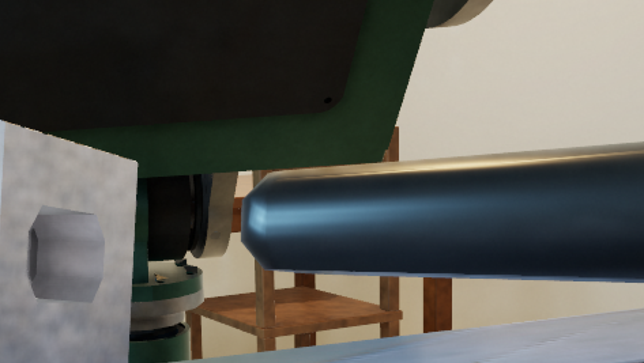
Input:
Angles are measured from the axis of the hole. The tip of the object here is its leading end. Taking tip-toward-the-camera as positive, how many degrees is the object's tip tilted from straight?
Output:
-16 degrees

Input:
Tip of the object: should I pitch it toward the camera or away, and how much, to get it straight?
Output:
Toward, 16°

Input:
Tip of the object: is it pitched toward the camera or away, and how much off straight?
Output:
Away, 16°

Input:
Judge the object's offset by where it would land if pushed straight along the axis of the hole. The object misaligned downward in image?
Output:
No

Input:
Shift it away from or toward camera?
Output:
Toward

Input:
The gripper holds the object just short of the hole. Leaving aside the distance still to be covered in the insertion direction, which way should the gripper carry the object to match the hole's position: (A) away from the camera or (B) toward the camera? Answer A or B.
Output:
B

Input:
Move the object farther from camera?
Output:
No
